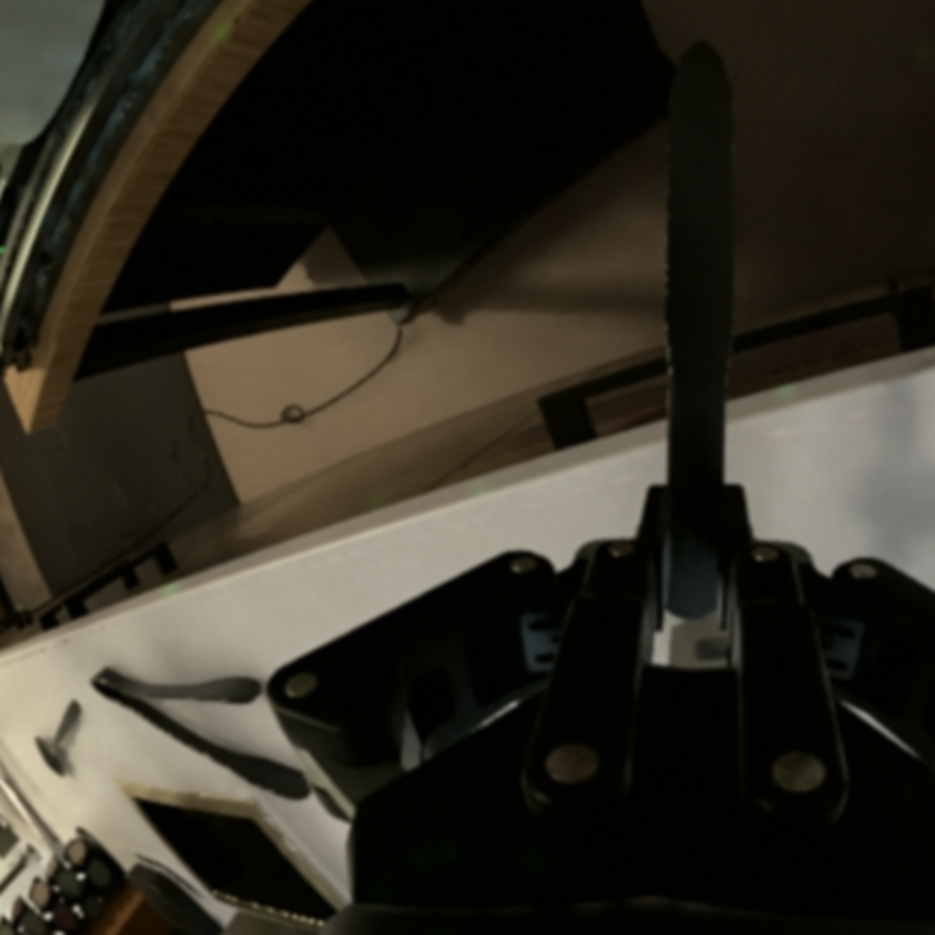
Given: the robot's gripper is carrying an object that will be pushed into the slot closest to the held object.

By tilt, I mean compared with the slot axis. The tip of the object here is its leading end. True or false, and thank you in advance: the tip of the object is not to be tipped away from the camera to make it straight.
False

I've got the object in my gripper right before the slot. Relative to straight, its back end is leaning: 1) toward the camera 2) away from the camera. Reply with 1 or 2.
2

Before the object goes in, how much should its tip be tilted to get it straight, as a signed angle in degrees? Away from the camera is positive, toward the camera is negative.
+16°

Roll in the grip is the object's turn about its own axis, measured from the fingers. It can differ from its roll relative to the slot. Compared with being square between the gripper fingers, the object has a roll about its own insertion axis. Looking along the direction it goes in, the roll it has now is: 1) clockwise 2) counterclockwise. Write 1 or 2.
2

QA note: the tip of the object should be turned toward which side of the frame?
Right

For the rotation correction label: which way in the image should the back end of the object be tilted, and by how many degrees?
Left, 12°

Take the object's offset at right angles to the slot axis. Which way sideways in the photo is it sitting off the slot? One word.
left

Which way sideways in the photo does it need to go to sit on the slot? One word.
right

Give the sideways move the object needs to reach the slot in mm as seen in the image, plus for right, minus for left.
+9.0 mm

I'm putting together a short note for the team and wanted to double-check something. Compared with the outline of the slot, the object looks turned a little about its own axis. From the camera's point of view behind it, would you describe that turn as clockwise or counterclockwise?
Counterclockwise

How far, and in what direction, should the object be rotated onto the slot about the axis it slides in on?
11 degrees clockwise
